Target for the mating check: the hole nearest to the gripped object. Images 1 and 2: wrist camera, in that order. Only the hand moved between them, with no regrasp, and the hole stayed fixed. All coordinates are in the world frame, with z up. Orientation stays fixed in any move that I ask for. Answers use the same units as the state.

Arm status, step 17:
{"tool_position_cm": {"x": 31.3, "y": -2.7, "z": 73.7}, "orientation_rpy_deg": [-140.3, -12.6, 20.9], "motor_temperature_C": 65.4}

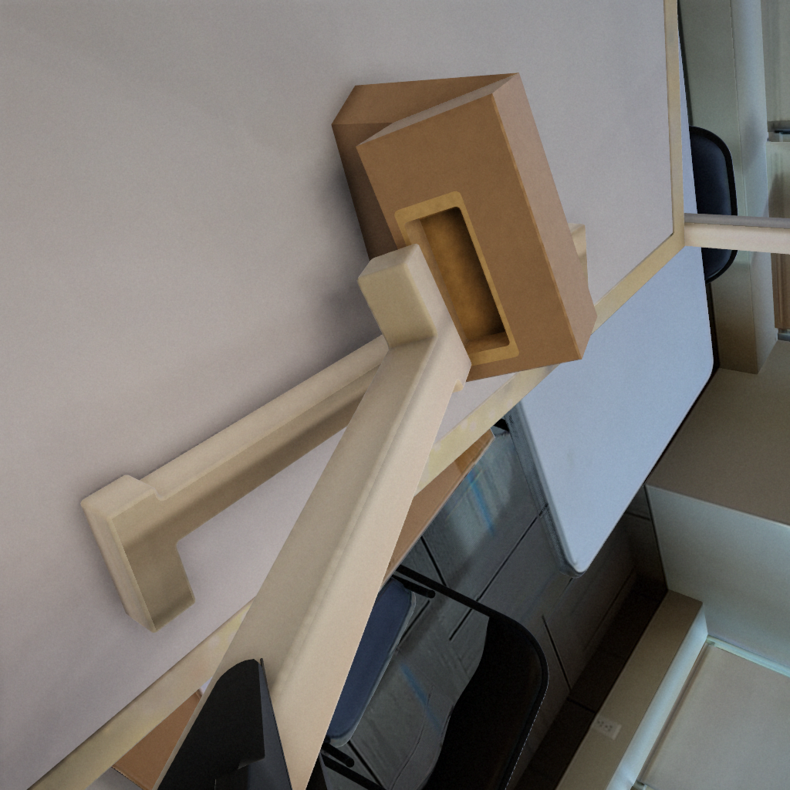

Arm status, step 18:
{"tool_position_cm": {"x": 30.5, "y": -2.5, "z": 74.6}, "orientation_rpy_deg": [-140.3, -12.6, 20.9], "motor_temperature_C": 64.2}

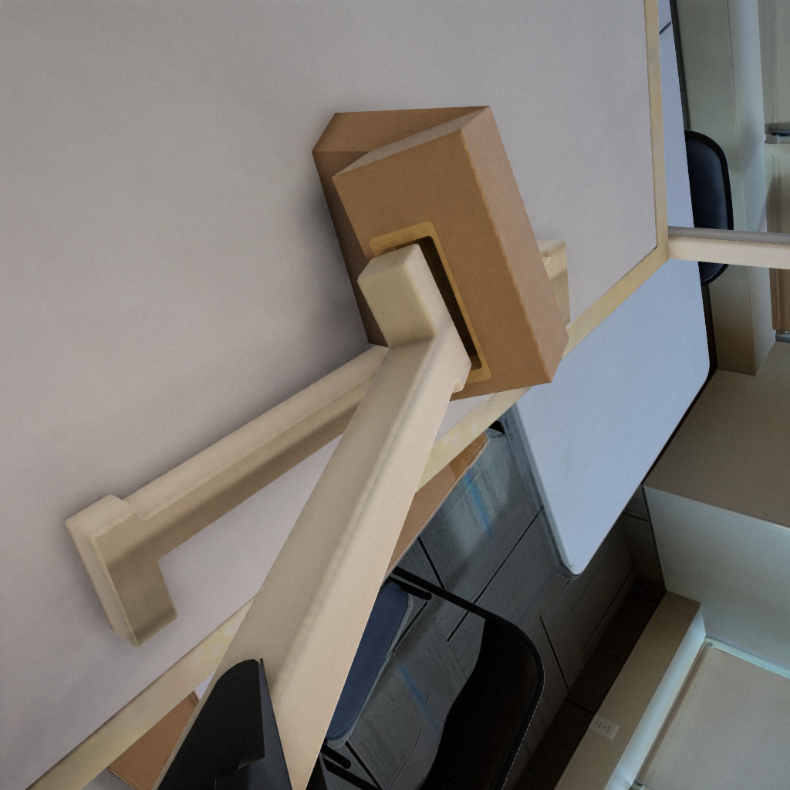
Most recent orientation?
[-140.3, -12.6, 20.9]
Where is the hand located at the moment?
{"x": 30.5, "y": -2.5, "z": 74.6}
